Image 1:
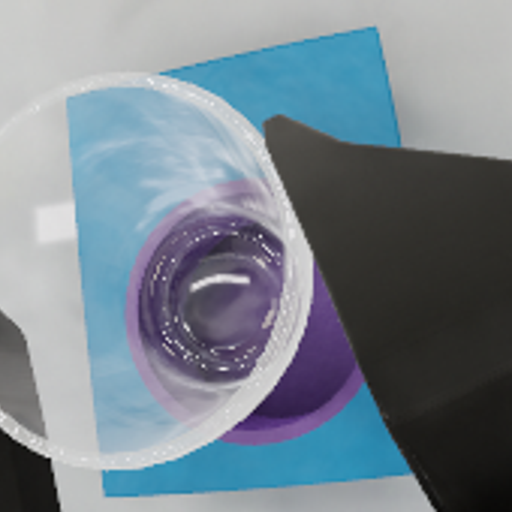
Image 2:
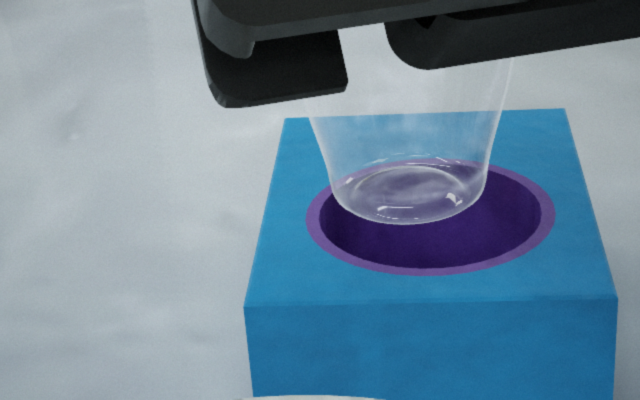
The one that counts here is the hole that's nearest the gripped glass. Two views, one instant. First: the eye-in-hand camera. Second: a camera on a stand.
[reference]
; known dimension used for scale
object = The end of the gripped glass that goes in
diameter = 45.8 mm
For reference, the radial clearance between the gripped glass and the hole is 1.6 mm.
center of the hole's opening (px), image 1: [249, 310]
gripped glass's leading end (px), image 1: [222, 300]
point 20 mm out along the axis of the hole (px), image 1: [223, 303]
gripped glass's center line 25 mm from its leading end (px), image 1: [182, 287]
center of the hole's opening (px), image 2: [429, 212]
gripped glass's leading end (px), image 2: [408, 195]
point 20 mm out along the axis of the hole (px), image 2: [426, 129]
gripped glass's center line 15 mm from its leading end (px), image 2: [406, 133]
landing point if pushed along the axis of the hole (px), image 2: [409, 207]
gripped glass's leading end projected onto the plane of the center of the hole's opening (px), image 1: [226, 301]
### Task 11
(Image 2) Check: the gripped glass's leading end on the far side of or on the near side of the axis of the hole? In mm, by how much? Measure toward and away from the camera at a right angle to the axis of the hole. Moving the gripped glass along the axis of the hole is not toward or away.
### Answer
2.6 mm to the far side
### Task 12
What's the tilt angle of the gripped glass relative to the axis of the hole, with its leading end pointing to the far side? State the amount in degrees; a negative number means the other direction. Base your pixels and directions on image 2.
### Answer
-1
